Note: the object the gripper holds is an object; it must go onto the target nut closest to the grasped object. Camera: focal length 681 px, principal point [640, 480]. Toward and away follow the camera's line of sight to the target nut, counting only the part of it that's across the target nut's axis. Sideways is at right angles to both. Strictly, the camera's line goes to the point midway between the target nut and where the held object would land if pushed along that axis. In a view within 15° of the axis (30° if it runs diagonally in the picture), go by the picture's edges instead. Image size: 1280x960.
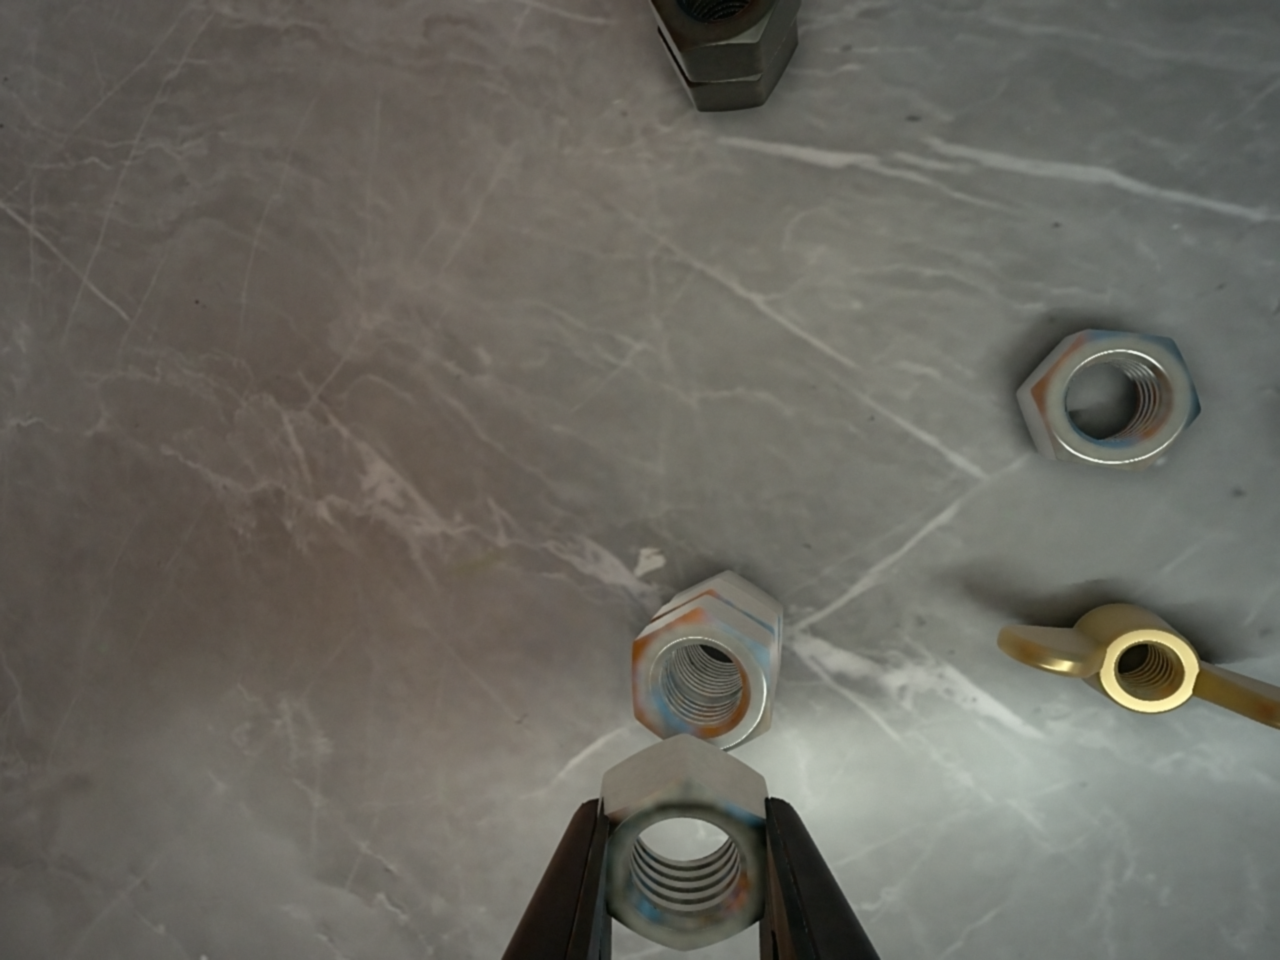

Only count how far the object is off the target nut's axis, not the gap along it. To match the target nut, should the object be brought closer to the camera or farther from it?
Closer
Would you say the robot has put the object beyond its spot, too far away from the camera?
Yes
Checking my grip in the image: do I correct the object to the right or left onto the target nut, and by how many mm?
Left, 5.0 mm
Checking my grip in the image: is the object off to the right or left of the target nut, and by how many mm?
Right, 5.0 mm
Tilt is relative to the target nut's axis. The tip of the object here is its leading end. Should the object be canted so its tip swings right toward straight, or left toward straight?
Right
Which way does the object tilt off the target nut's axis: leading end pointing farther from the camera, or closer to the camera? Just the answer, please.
closer
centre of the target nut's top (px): [697, 688]
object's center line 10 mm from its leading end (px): [684, 860]
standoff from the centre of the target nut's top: 15.3 mm
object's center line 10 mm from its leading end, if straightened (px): [668, 851]
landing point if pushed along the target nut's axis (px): [700, 761]
